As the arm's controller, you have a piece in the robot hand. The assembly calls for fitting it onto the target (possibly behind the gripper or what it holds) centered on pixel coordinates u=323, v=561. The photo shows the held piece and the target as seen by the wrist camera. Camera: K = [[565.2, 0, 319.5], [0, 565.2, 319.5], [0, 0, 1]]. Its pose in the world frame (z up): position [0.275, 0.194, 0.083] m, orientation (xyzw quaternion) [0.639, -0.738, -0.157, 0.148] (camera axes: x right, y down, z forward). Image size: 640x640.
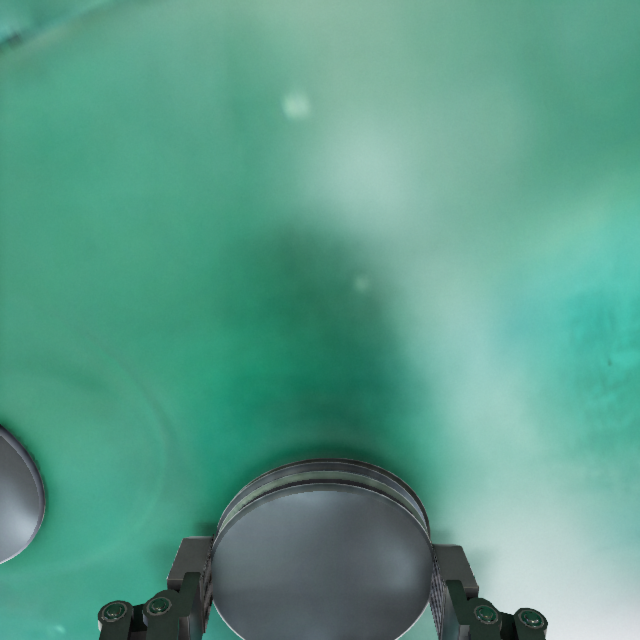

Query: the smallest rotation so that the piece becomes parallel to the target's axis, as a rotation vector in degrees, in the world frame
[-1, -3, 0]
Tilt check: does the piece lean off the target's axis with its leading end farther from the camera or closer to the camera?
Farther
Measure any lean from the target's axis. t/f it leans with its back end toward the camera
true
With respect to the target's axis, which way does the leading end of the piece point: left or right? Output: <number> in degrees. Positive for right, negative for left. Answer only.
0
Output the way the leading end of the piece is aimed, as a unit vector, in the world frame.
[-0.06, 0.01, -1.00]
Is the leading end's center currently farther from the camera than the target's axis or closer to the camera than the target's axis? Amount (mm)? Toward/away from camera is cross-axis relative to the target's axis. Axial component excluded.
2.8 mm closer
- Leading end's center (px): (322,574)
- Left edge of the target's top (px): (214,564)
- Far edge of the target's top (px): (325,634)
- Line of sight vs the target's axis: 48 degrees
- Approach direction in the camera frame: [-0.02, -0.42, 0.91]
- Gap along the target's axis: 7.0 mm
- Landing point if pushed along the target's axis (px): (321,554)
